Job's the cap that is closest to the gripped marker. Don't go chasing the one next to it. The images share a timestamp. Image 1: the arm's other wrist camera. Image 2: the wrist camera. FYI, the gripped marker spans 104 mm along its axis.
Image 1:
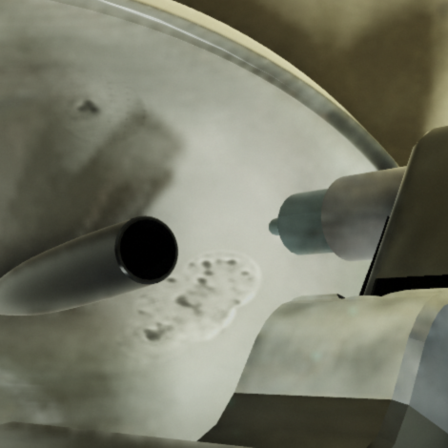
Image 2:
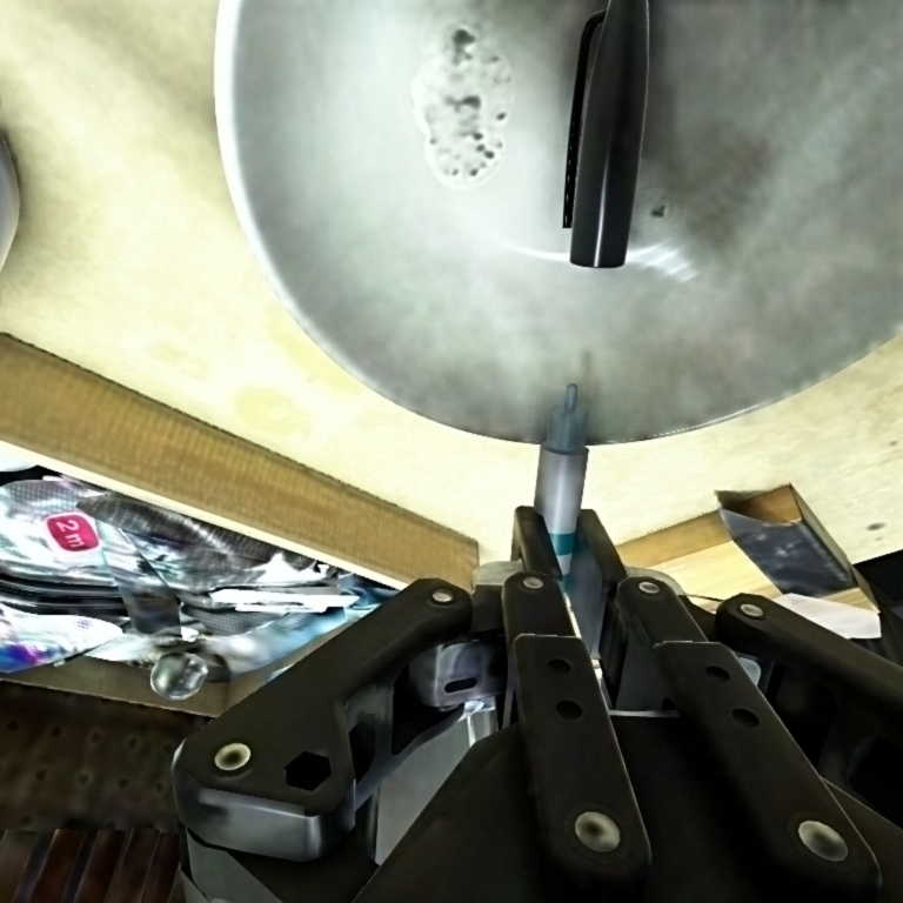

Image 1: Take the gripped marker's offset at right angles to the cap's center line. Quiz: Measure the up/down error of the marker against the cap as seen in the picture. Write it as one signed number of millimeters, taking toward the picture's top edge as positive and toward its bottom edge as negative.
-2.9 mm
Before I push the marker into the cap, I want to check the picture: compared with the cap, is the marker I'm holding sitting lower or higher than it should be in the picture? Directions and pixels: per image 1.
lower
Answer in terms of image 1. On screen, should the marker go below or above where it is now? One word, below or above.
above
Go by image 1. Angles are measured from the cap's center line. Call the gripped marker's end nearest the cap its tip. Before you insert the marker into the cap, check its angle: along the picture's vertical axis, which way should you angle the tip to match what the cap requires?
Down
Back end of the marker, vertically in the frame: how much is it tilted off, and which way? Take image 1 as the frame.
7°, down
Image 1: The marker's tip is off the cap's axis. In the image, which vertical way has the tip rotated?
Up
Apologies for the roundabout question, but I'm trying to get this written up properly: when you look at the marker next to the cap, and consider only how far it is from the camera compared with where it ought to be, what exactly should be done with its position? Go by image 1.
Move it closer to the camera
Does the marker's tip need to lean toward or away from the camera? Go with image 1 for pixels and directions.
It needs to lean toward the camera.
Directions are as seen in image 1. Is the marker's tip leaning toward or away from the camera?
It's leaning away from the camera.
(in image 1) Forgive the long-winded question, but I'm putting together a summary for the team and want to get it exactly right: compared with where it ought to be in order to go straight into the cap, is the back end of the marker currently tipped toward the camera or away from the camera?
Toward
